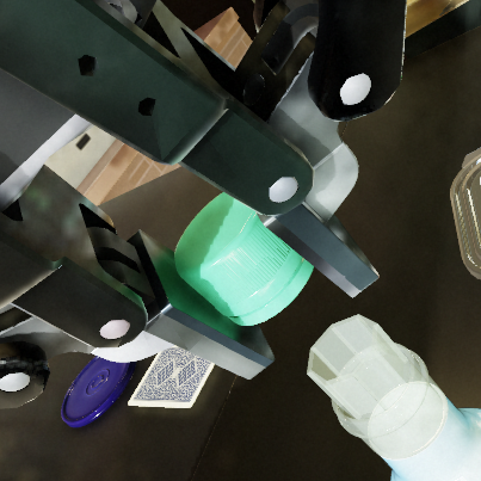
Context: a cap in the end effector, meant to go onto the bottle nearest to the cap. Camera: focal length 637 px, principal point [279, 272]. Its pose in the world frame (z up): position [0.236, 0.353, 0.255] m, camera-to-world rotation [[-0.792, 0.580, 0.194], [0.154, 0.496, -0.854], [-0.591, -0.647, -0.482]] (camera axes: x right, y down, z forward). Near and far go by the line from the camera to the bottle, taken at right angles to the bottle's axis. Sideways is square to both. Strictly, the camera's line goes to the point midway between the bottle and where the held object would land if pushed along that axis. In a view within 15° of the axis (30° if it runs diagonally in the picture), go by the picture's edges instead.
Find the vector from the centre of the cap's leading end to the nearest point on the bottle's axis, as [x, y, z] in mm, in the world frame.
[-1.2, 1.2, 0.0]
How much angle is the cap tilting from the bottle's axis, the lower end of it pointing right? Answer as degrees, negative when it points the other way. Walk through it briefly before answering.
Lower end at [271, 278]
10 mm back along its center line: [241, 250]
If it were straight, that would be at [243, 248]
The difference has a component of 2.8 px left
At about 4.72 px/mm, that's 2.8 / 4.72 = 0.6 mm
Its upper end leans asin(0.6 / 10) = 3° that way, so its lower end points right
=> 3
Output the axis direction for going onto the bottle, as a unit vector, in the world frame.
[0.00, 0.00, -1.00]
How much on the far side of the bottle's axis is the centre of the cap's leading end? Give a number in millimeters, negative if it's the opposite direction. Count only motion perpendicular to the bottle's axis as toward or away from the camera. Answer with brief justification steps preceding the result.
Lower end at [271, 278], bottle at [341, 349]
Gap along the axis ≈ 26.2 mm
Pushed straight on, it lands at [336, 348]
Its miss has a component of 3.7 px away from the camera
Scale that way ≈ 2.58 px/mm
Offset = 3.7 / 2.58 = 1.4 mm
=> 1.4
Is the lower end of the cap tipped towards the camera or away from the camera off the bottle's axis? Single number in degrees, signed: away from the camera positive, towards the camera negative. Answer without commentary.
1
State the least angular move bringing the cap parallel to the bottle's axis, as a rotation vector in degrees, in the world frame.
[2, -3, 0]
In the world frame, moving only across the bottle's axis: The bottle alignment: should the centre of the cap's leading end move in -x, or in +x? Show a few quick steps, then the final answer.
Move right ≈ 0.9 mm, along [-0.97, -0.24, 0.00]
Move away from the camera ≈ -1.4 mm, along [0.24, -0.97, 0.00]
x: 0.9 × -0.97 + -1.4 × 0.24 = -1.2 mm
=> -x
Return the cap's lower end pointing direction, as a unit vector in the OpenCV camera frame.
[0.63, 0.60, 0.50]
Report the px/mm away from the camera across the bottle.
2.6
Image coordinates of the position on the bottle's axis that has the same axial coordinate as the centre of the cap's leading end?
[276, 278]
